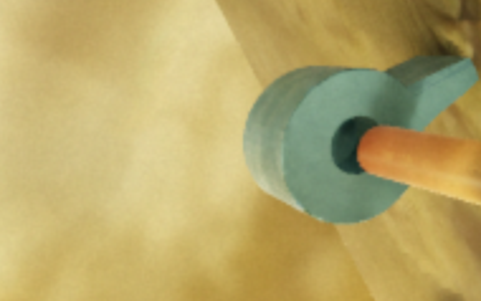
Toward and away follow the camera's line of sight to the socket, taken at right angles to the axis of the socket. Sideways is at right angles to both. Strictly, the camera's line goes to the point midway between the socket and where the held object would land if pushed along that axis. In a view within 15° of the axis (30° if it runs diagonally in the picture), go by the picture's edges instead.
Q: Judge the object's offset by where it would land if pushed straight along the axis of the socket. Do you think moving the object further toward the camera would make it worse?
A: No

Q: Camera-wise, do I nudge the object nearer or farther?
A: nearer
